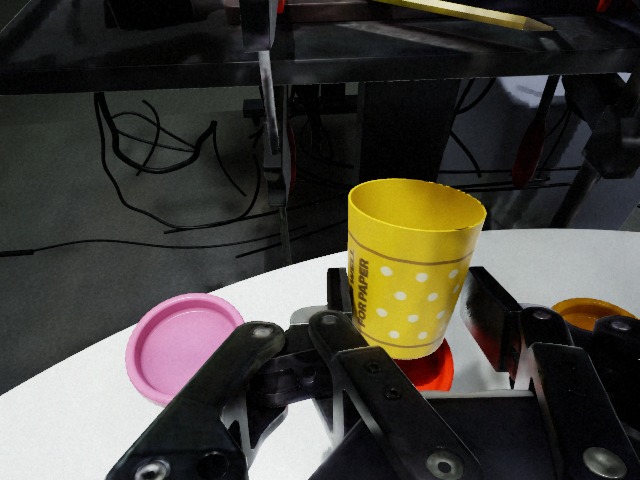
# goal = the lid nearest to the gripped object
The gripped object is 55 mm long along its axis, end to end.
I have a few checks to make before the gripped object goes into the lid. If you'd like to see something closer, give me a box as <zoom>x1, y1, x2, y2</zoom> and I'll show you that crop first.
<zoom>250, 100, 610, 460</zoom>
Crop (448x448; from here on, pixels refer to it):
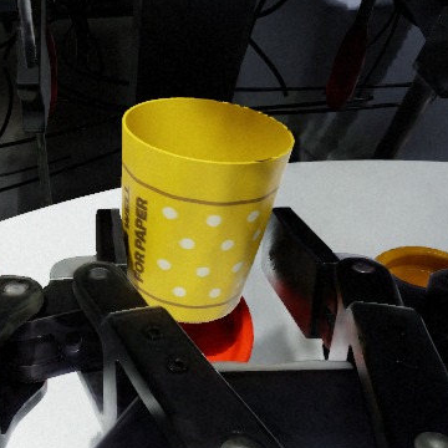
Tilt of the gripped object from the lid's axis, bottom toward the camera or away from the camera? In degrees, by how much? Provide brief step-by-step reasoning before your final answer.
Bottom at (180, 285)
50 mm back along its center line: (204, 143)
If it were straight, that would be at (203, 187)
The difference has a component of 52.7 px away from the camera
At about 2.78 px/mm, that's 52.7 / 2.78 = 19.0 mm
Its upper end leans asin(19.0 / 50) = 22° that way, so its bottom points toward the camera
Answer: Toward, 22 deg
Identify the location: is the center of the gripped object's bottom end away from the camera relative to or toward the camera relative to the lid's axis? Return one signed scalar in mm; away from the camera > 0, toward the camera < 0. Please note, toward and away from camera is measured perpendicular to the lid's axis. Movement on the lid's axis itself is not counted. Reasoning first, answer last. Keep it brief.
Bottom at (180, 285), lid at (174, 320)
Gap along the axis ≈ 9.9 mm
Pushed straight in, it lands at (177, 300)
Its miss has a component of 20.0 px away from the camera
Scale that way ≈ 2.73 px/mm
Offset = 20.0 / 2.73 = 7.3 mm
Answer: 7.3
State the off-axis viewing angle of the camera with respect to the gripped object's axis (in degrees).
52 deg
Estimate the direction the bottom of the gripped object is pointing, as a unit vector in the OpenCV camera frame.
[-0.05, 0.89, 0.46]
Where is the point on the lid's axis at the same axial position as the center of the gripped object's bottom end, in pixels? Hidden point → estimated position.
(178, 306)
